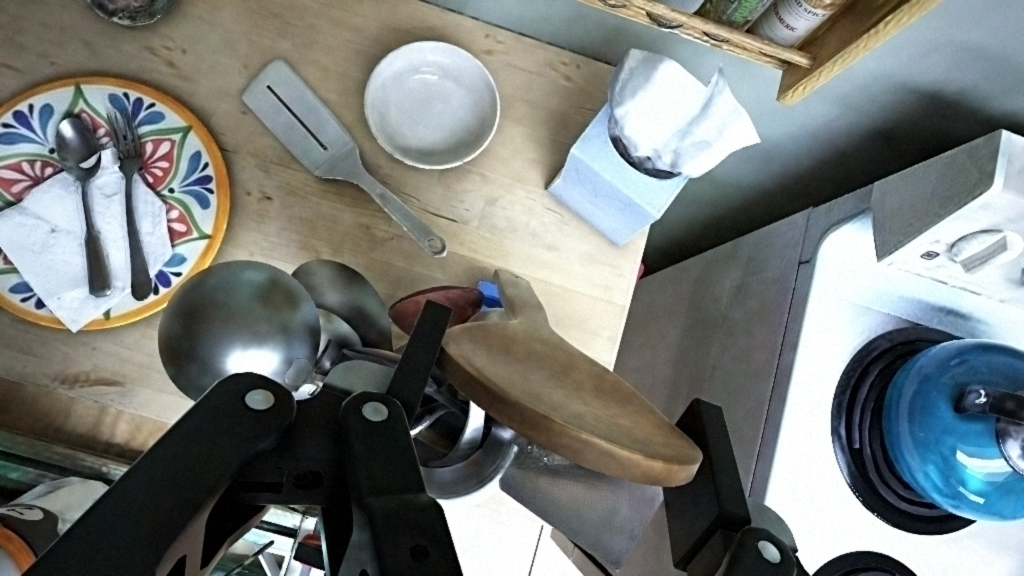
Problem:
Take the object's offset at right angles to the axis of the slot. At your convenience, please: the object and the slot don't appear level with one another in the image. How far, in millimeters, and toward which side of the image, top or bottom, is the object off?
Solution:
Toward the bottom, 6.2 mm
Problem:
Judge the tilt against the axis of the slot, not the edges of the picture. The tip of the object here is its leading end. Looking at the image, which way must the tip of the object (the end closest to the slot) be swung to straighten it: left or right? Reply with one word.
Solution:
left
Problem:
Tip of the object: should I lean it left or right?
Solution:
Left.
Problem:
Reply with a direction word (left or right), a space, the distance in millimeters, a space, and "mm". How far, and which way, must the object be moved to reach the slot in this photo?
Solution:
right 14.4 mm
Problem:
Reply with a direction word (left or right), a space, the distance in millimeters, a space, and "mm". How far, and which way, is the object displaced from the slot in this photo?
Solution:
left 14.4 mm
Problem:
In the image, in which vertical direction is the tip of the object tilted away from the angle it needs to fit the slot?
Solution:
Up
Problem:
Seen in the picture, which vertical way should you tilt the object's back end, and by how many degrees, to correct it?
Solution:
Up, 14°
